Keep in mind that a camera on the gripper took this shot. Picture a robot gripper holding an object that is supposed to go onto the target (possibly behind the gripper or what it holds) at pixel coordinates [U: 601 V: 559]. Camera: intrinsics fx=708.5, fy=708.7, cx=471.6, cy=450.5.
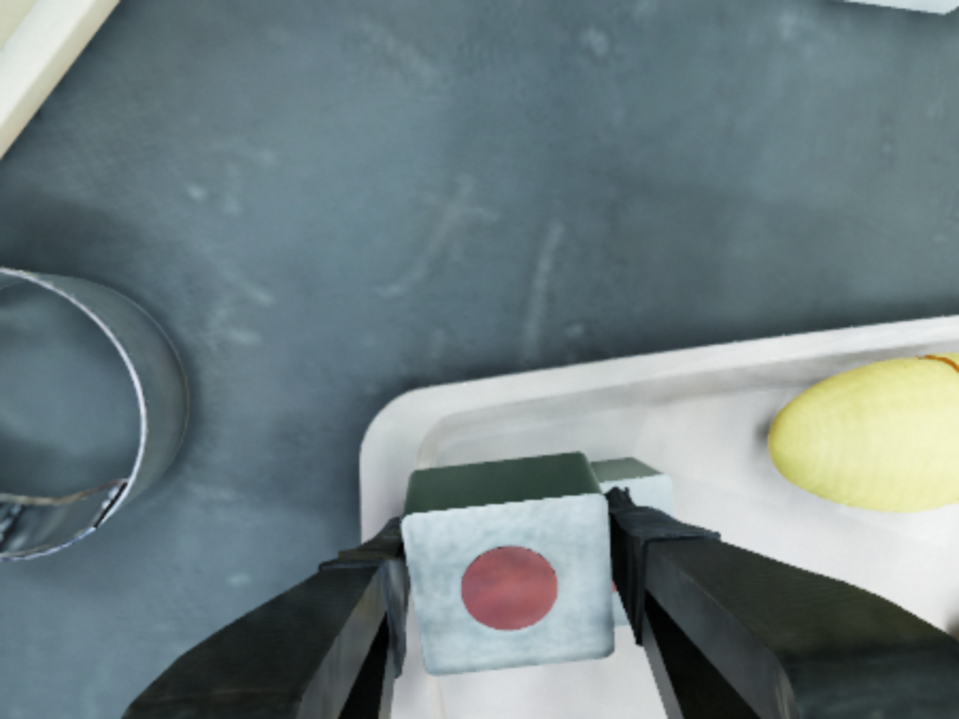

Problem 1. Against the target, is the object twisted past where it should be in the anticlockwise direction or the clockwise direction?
anticlockwise
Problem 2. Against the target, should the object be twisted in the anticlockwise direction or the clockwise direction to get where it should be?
clockwise
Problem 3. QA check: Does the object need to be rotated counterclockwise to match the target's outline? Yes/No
No
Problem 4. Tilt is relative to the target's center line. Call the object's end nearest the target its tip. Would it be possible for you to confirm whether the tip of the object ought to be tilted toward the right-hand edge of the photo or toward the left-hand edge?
It ought to be tilted toward the left-hand edge.
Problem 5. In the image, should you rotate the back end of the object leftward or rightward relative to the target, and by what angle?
Rightward, 7°
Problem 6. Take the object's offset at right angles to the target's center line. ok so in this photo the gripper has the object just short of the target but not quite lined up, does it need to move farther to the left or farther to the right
farther to the right
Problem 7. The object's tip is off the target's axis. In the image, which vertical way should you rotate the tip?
Down
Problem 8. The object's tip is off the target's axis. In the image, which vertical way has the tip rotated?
Up
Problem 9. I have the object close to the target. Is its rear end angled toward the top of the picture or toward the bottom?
Bottom
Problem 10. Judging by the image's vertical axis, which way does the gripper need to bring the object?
Down
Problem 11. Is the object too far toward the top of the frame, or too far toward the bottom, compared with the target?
Too far toward the top
